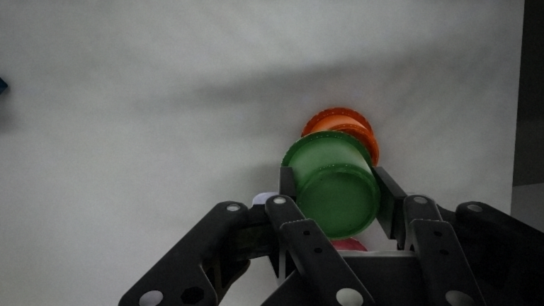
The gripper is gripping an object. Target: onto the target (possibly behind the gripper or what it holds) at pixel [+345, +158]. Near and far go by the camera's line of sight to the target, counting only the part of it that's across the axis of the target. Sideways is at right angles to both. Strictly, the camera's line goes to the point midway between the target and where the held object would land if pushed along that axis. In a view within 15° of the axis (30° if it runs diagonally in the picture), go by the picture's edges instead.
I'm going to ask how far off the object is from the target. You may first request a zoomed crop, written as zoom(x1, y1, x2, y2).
zoom(250, 70, 440, 260)
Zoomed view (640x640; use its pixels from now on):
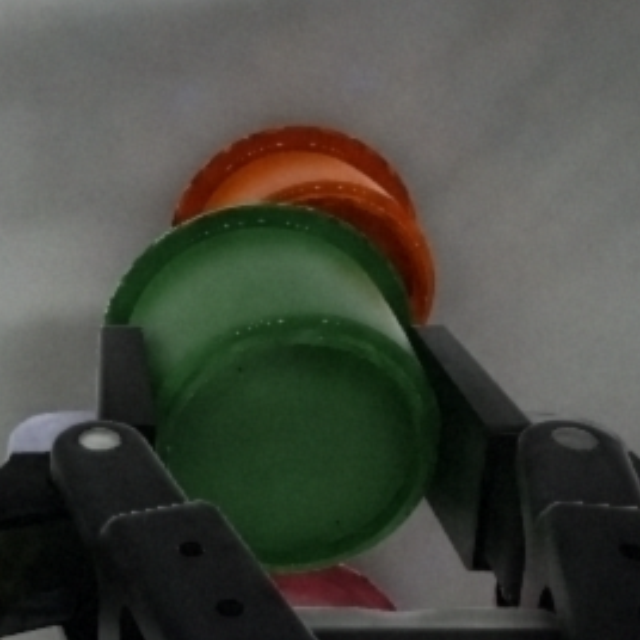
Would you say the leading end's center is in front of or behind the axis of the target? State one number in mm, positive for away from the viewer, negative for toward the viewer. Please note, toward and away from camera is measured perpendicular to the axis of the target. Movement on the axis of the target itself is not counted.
+1
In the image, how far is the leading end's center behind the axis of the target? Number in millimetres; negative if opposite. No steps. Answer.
+1
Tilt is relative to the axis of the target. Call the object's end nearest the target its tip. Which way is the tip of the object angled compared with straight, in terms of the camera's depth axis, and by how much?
Toward the camera, 4°
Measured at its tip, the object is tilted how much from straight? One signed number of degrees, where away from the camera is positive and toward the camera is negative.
-4°
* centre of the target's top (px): (323, 296)
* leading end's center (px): (254, 349)
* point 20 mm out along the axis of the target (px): (348, 335)
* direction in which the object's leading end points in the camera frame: [0.01, -0.37, 0.93]
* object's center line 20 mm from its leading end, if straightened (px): (272, 394)
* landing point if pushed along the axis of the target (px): (251, 339)
